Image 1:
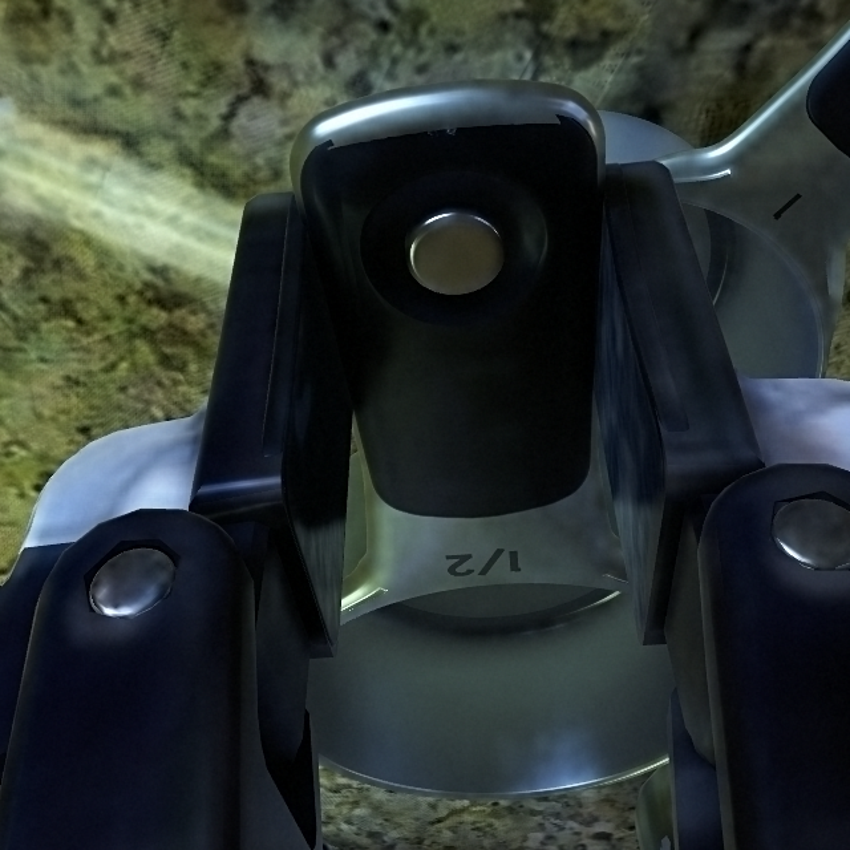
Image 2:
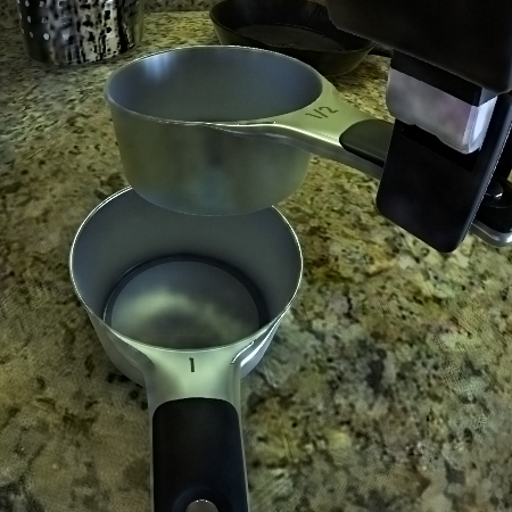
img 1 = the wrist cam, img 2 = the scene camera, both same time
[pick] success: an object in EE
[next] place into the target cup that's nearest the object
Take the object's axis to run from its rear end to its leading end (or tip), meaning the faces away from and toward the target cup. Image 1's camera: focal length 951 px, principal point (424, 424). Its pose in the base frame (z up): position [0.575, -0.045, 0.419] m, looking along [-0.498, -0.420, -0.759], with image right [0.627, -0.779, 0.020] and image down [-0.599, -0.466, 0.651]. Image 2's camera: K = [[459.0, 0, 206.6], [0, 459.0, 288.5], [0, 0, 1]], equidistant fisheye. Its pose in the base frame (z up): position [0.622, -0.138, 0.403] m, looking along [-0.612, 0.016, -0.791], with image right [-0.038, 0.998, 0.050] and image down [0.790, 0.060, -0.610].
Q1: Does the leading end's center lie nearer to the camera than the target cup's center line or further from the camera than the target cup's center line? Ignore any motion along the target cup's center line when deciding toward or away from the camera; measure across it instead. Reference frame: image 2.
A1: Further
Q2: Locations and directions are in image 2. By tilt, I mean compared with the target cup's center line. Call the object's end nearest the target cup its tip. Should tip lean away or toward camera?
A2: away
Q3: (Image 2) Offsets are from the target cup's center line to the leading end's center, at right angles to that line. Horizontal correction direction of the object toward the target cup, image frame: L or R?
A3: L
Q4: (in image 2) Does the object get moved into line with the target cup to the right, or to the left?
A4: left
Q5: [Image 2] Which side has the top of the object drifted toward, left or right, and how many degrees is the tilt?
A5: Left, 4°
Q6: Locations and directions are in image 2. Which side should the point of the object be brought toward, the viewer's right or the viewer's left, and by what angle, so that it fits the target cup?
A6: The viewer's left, 4°
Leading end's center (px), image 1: (491, 531)
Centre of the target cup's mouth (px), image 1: (594, 398)
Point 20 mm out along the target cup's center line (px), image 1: (611, 470)
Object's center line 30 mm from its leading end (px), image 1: (504, 684)
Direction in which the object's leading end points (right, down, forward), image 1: [-0.02, -0.73, 0.68]
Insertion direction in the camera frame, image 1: [-0.02, -0.65, 0.76]
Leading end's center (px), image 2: (215, 163)
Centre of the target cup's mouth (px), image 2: (186, 248)
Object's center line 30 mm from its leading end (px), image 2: (215, 87)
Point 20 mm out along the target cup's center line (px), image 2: (187, 208)
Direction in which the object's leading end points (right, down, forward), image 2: [0.02, 0.68, 0.73]
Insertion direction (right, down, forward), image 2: [-0.05, 0.61, 0.79]
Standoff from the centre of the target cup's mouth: 23 mm
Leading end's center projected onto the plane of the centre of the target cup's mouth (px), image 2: (212, 209)
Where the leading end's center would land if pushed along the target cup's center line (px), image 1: (483, 446)
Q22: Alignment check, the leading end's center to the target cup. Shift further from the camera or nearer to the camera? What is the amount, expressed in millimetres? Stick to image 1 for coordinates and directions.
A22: Nearer, 7 mm
